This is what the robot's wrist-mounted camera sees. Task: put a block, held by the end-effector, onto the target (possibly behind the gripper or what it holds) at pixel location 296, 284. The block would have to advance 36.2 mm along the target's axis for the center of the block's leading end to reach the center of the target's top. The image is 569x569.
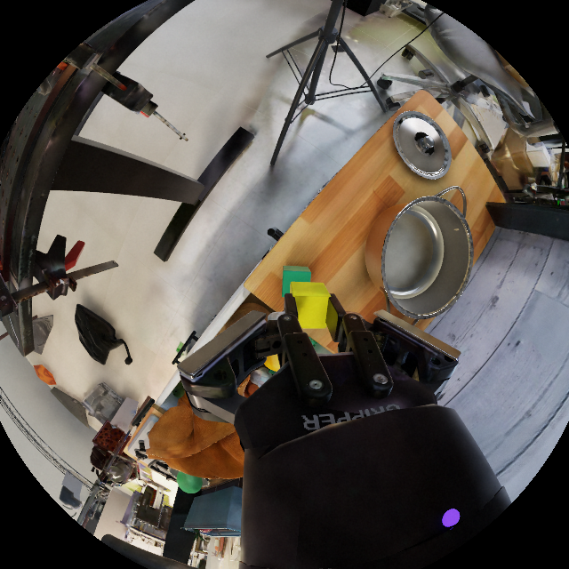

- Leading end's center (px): [305, 297]
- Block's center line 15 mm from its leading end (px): [308, 304]
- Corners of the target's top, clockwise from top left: [283, 270], [311, 272], [308, 298], [281, 297]
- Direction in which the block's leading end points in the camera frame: [-0.04, -0.36, 0.93]
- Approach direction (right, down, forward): [-0.01, -0.27, 0.96]
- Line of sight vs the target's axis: 16.4°
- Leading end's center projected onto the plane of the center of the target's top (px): [302, 285]

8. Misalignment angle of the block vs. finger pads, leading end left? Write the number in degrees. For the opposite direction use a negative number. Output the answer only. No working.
-0.1

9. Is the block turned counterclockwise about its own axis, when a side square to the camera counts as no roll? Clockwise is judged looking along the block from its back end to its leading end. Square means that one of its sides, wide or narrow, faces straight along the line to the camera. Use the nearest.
No

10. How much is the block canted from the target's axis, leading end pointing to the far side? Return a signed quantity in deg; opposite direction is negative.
-5.7

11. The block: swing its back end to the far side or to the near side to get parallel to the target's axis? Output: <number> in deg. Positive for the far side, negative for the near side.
-5.7

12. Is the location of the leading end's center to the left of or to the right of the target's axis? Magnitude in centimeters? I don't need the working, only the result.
Right, 0.56 cm

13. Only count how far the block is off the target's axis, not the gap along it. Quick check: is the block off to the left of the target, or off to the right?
It's off to the right.

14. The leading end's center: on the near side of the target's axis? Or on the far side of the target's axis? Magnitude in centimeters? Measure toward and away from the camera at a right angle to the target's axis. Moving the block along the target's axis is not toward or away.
Far side, 0.26 cm
